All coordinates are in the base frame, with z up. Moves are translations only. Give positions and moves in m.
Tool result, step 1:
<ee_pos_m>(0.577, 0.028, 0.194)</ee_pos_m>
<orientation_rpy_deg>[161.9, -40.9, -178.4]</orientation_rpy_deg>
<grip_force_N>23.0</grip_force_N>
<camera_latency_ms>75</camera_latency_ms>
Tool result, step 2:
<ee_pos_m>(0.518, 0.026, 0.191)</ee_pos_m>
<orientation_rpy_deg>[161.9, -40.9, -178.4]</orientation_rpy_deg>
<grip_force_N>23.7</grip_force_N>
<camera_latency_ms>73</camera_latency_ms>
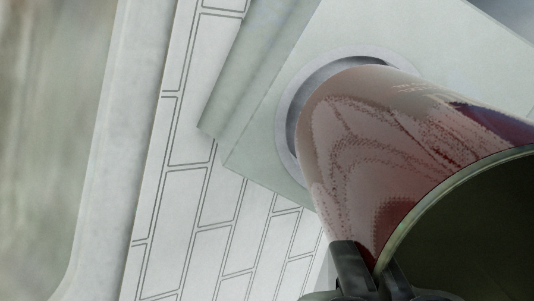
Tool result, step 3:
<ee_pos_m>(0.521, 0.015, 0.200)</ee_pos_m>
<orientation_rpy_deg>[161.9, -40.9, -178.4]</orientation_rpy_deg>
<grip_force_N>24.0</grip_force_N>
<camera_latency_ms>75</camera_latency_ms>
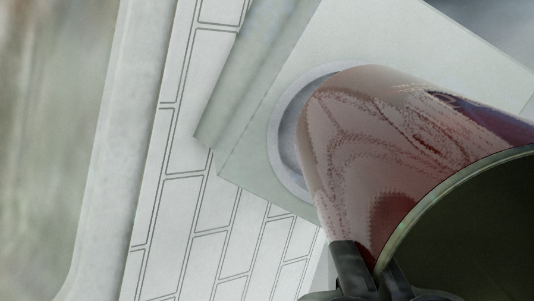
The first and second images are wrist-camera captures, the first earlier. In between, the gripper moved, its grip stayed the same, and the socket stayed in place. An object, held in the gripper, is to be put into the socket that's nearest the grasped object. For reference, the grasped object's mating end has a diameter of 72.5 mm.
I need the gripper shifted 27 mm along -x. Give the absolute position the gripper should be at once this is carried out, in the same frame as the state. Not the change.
(0.494, 0.015, 0.200)

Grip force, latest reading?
24.0 N
